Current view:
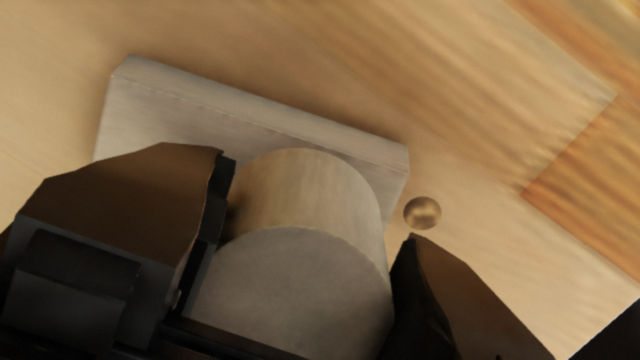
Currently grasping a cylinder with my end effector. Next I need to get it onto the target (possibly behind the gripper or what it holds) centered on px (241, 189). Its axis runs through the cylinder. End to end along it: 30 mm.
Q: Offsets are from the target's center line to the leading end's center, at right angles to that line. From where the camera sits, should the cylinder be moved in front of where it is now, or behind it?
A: behind

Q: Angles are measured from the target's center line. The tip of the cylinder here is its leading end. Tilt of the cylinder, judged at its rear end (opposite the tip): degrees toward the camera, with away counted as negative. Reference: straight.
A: 4°

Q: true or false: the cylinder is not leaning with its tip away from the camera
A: false

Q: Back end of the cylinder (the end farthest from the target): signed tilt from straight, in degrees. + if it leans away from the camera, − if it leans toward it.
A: -4°

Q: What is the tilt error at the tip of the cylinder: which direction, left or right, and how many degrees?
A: Left, 2°

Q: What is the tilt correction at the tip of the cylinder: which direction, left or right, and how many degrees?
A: Right, 2°

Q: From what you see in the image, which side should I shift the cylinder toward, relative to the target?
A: The left
